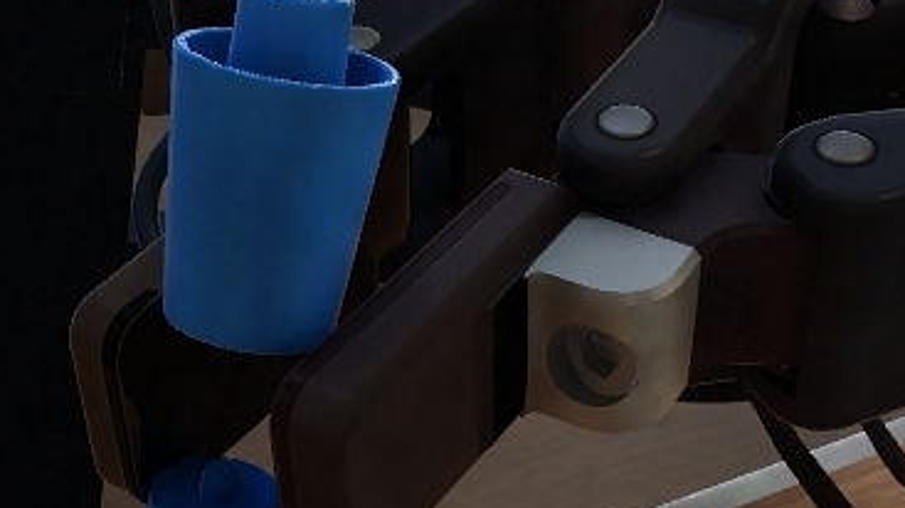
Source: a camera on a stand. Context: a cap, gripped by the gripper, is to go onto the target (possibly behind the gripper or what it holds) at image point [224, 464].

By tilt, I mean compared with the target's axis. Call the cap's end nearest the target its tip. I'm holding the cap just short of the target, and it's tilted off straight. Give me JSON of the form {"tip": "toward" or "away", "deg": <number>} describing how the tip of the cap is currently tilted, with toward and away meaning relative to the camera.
{"tip": "toward", "deg": 9}

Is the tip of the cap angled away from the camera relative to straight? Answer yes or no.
no

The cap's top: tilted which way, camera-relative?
Away from the camera.
